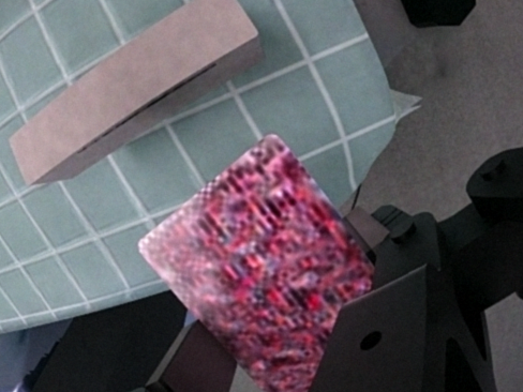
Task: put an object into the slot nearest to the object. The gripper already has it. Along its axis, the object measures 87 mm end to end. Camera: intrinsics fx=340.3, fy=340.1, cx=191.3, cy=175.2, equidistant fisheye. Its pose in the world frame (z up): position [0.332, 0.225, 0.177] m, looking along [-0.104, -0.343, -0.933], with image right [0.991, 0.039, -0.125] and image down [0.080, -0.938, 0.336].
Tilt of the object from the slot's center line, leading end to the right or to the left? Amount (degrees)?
Left, 11.9°
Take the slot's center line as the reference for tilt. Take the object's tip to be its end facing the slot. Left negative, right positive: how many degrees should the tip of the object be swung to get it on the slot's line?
11.9°
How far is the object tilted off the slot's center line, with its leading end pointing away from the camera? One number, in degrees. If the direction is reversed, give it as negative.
0.4
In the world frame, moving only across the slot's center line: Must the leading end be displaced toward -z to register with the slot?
Yes
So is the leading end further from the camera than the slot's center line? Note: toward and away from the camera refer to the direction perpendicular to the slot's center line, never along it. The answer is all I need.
No
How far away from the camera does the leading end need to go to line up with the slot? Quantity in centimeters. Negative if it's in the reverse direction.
0.73
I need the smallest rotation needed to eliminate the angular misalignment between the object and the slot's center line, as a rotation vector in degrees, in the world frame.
[-1, -5, -11]
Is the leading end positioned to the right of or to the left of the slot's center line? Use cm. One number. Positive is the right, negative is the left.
0.43
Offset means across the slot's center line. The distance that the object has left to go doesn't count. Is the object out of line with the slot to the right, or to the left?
right
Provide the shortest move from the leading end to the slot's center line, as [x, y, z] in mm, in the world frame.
[-4.3, -4.9, -5.4]
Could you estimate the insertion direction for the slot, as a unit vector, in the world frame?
[-0.54, 0.79, -0.30]
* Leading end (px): x=199, y=191
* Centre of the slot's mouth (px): x=141, y=110
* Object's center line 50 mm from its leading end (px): x=298, y=312
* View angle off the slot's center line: 73.0°
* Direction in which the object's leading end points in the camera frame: [-0.64, -0.77, 0.06]
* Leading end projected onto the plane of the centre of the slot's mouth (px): x=150, y=98
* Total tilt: 11.9°
